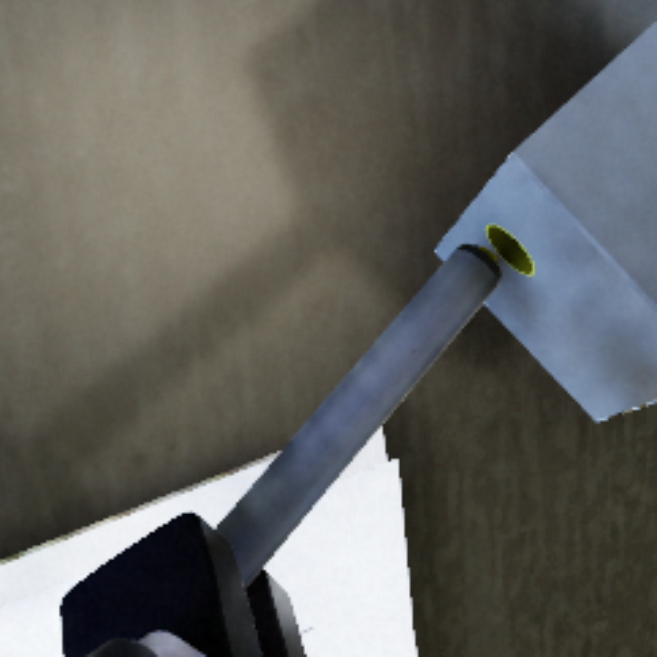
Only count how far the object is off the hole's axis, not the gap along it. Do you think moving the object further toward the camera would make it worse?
No
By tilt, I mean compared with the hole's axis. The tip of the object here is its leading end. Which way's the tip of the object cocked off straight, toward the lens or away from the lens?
Away
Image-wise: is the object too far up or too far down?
Too far up
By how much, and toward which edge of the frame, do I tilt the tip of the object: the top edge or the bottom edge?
6° toward the bottom edge
